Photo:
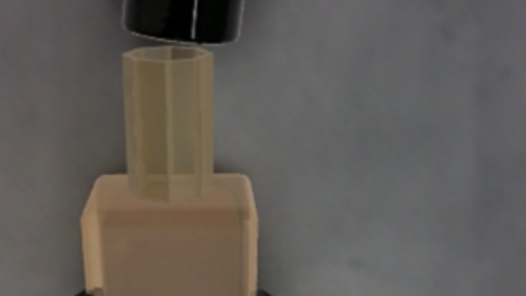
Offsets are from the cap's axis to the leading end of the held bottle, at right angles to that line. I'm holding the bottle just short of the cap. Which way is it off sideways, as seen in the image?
Left.
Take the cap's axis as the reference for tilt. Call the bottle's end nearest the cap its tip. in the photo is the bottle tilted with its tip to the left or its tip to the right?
left
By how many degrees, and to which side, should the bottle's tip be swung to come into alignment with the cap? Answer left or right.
7 degrees, right
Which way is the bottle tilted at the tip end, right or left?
Left
